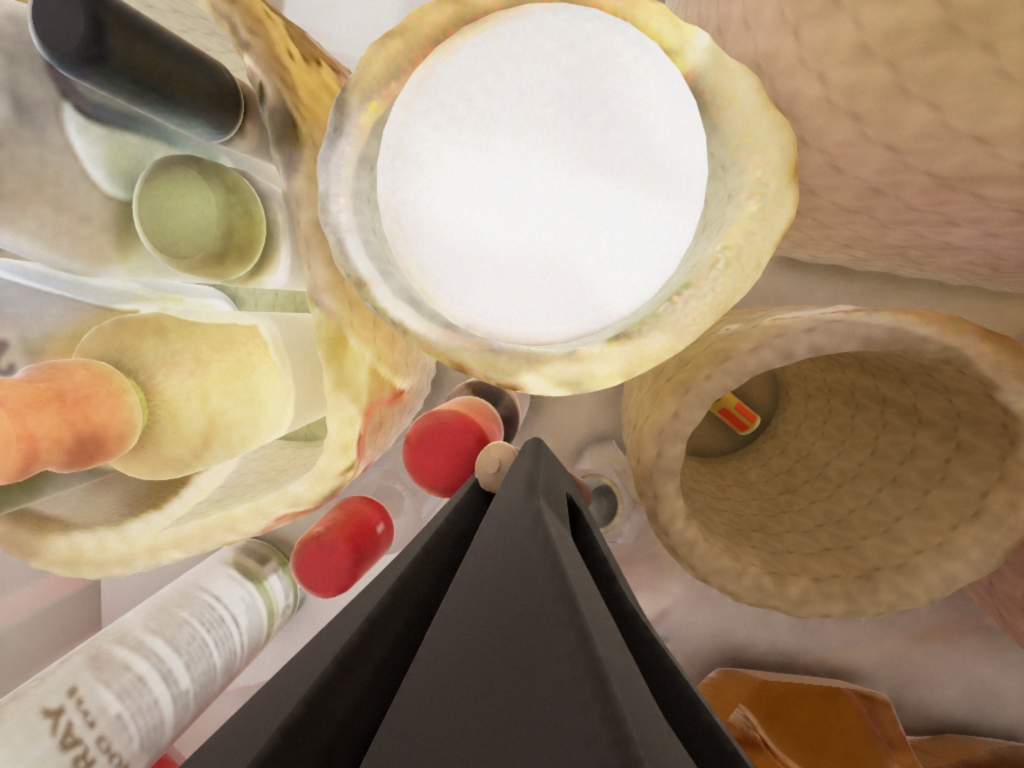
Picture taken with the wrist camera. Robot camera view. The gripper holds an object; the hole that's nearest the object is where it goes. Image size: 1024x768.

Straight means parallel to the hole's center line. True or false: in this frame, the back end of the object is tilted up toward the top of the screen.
True
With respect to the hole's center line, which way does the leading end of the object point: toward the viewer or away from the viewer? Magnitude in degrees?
Toward, 1 deg
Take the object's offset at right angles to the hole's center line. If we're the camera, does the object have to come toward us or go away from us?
toward us
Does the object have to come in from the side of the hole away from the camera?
Yes
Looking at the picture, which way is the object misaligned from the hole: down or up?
Up
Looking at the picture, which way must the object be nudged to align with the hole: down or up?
Down
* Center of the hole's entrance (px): [594, 503]
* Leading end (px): [575, 495]
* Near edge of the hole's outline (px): [617, 509]
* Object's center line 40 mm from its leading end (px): [503, 469]
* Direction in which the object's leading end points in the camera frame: [0.50, 0.37, 0.78]
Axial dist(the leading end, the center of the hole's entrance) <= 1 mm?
No
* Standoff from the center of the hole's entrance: 12 mm
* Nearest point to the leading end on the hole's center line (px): [580, 500]
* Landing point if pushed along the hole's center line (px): [589, 499]
